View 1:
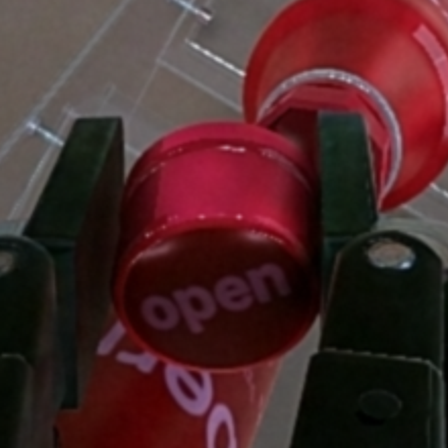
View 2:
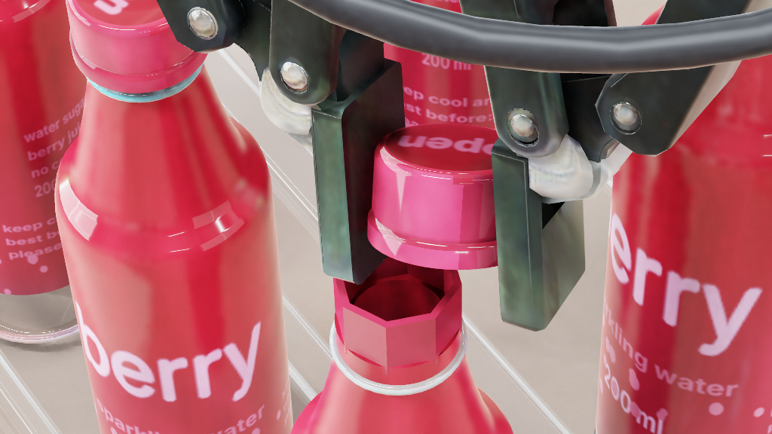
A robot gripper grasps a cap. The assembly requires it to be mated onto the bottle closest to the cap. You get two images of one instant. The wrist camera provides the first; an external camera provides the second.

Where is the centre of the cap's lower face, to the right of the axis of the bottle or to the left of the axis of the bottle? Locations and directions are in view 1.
left

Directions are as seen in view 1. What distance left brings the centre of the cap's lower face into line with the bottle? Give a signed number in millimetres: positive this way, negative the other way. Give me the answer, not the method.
-10.3

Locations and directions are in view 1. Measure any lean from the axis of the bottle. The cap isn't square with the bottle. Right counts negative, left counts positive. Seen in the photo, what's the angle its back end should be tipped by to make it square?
9°

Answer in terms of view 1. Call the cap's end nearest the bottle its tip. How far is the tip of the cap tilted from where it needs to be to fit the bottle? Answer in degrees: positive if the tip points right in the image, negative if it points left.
-9°

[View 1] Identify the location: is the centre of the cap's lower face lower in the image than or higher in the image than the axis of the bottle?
lower

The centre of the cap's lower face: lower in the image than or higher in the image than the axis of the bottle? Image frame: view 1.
lower

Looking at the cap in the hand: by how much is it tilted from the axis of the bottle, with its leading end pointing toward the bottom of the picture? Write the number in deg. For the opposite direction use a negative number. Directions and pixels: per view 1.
-27

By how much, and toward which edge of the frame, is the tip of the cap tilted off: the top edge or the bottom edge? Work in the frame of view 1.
27° toward the top edge
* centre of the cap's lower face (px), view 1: (224, 203)
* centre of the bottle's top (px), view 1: (310, 172)
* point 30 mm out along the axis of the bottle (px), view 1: (276, 231)
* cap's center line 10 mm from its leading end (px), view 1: (220, 256)
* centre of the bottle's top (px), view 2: (397, 276)
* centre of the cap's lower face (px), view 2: (449, 237)
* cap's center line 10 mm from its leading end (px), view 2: (452, 185)
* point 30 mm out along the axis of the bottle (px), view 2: (393, 169)
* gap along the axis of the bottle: 15.7 mm
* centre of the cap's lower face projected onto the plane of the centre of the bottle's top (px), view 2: (449, 292)
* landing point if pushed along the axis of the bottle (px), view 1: (246, 175)
